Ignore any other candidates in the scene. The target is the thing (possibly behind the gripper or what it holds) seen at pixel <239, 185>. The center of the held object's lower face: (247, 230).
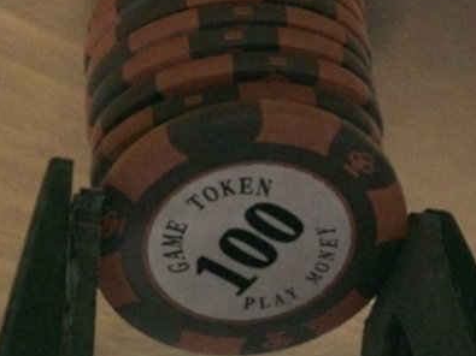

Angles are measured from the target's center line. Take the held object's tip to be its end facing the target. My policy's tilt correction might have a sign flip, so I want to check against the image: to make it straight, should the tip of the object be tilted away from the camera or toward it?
The tip should be tilted toward the camera.
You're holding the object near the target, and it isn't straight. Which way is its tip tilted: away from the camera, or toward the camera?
away
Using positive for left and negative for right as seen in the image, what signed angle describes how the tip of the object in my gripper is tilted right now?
2°
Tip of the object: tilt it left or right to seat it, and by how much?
Right by 2°
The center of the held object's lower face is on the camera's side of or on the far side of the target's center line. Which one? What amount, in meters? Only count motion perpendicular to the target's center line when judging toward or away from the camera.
Camera's side, 0.0064 m
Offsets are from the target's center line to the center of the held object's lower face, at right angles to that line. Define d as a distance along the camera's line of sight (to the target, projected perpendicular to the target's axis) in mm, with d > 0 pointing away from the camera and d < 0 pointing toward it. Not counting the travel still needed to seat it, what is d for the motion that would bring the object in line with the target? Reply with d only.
6.4
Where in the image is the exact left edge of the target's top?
(91, 204)
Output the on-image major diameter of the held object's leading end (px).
318 px
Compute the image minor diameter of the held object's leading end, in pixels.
241 px
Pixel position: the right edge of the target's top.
(386, 166)
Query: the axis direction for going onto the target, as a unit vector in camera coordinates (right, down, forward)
[-0.13, -0.89, 0.43]
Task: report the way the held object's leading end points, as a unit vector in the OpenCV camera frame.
[-0.13, -0.65, 0.75]
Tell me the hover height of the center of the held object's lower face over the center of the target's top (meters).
0.0100 m
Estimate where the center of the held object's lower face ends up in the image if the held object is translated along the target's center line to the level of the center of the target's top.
(238, 161)
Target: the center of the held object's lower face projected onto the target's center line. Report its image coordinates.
(247, 252)
